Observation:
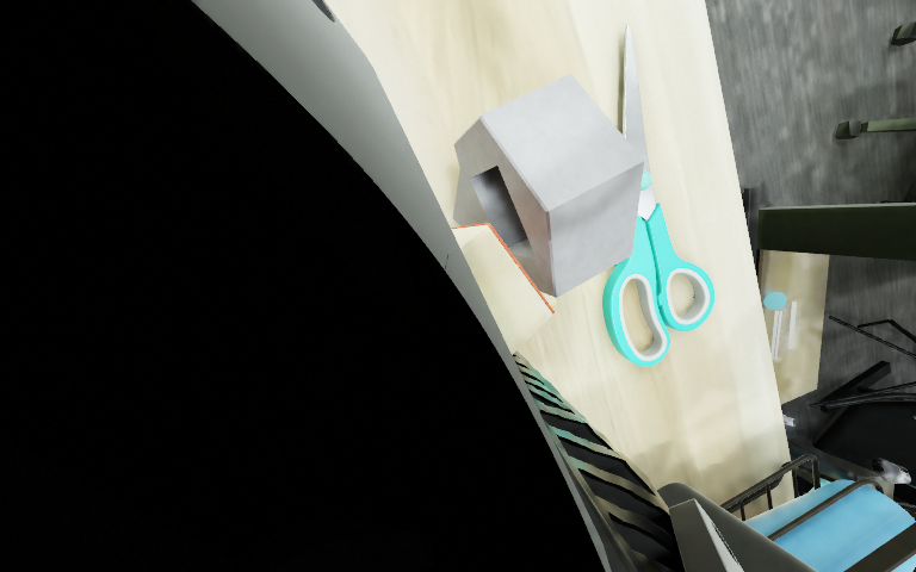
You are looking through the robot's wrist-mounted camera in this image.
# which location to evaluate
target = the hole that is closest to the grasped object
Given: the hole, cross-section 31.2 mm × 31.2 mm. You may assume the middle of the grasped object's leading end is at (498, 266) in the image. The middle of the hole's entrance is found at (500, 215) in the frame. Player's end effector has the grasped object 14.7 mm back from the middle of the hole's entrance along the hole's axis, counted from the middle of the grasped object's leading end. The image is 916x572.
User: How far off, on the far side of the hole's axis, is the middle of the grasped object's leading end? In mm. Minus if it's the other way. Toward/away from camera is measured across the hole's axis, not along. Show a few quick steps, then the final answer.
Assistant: Leading end at (498, 266), hole at (500, 215)
Gap along the axis ≈ 14.7 mm
Pushed straight in, it lands at (543, 242)
Its miss has a component of 26.0 px nearer to the camera
Scale that way ≈ 1.13 px/mm
Offset = 26.0 / 1.13 = 23.0 mm
Answer: -23.0
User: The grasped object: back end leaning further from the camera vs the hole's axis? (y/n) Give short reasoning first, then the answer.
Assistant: Leading end at (498, 266)
10 mm back along its center line: (473, 289)
If it were straight, that would be at (467, 282)
The difference has a component of 0.4 px nearer to the camera
At about 0.65 px/mm, that's 0.4 / 0.65 = 0.6 mm
Its back end leans asin(0.6 / 10) = 3° that way, so its leading end points further from the camera
Answer: no
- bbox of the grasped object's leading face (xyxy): [451, 222, 555, 312]
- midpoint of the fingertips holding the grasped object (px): (470, 289)
